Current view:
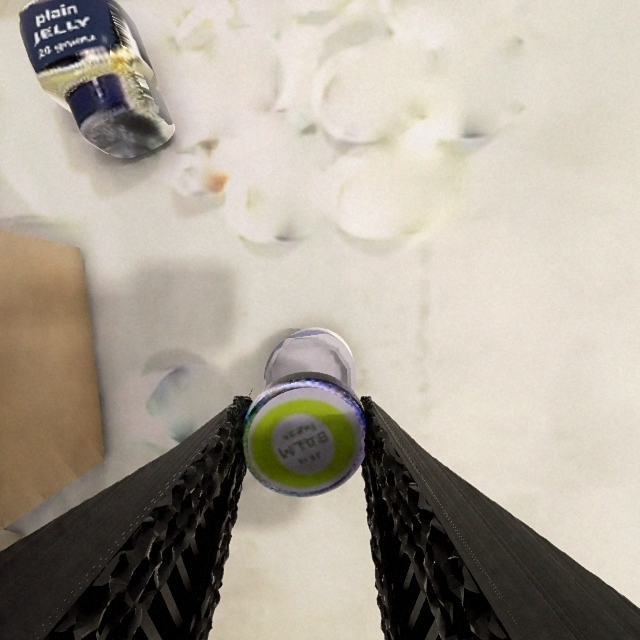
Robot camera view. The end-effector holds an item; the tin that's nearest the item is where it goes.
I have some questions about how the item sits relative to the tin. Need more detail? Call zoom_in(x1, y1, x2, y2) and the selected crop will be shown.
zoom_in(190, 270, 430, 510)
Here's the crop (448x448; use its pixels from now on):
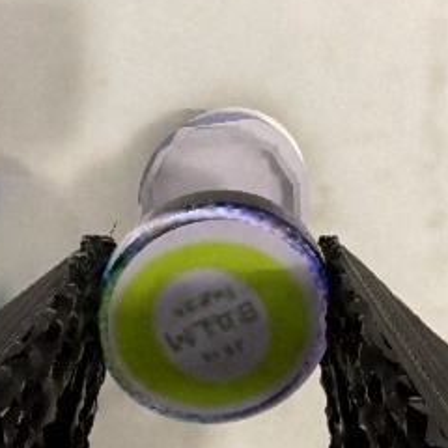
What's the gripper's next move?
Tilt the item's rear end 7° left and 5° toward the camera, pivoting on its leading end. Shift the item 4.4 mm left and 10.2 mm toward the camera. Then push it straight on.
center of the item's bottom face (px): (215, 298)
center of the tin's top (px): (219, 208)
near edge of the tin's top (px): (244, 130)
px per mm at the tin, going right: 4.6
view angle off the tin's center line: 18°
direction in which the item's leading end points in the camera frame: [-0.02, -0.17, 0.99]
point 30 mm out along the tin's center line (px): (198, 263)
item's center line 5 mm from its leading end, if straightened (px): (211, 312)
